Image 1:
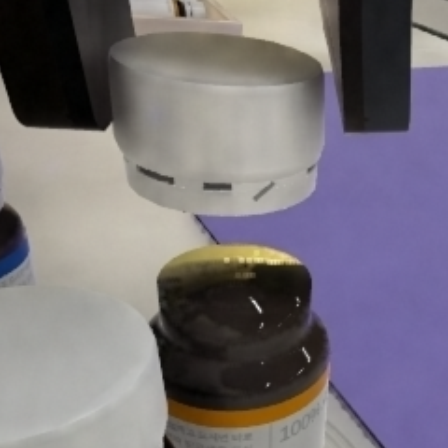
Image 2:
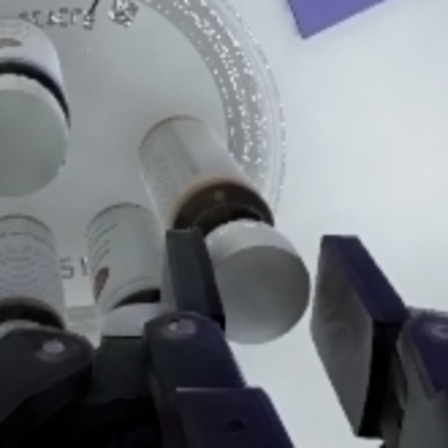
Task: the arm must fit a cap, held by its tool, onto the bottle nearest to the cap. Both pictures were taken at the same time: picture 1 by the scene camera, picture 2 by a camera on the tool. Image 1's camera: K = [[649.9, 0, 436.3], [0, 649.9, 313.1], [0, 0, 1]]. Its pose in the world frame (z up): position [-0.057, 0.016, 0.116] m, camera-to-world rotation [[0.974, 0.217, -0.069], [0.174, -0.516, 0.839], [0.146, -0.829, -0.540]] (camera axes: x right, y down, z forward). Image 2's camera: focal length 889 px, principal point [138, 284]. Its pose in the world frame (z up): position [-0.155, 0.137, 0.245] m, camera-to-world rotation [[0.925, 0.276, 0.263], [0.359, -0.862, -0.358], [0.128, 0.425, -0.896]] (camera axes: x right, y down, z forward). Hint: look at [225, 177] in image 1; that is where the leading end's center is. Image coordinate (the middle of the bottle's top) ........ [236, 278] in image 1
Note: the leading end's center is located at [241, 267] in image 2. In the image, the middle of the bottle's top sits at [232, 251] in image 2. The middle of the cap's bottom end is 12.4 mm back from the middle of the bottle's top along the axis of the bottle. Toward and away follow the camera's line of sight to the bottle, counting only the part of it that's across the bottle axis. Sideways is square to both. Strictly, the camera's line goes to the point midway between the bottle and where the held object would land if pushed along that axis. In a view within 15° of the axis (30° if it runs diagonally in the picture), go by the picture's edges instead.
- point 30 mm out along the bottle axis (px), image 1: [230, 17]
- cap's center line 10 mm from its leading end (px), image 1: [222, 89]
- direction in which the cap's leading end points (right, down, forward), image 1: [-0.14, 0.83, 0.54]
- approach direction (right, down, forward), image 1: [-0.15, 0.83, 0.54]
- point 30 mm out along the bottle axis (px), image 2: [268, 315]
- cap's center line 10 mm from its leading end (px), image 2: [252, 288]
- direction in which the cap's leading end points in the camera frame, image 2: [-0.12, -0.43, 0.90]
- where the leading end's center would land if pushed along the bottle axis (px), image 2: [227, 243]
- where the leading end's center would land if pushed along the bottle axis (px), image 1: [228, 270]
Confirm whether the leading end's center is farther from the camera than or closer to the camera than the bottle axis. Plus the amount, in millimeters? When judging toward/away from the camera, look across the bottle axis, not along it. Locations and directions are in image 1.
farther, 2.0 mm
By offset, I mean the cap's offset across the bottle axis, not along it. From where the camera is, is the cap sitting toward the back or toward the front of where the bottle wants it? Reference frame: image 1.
back
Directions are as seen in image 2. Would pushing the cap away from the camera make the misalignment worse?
No
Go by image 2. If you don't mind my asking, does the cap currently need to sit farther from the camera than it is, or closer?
farther
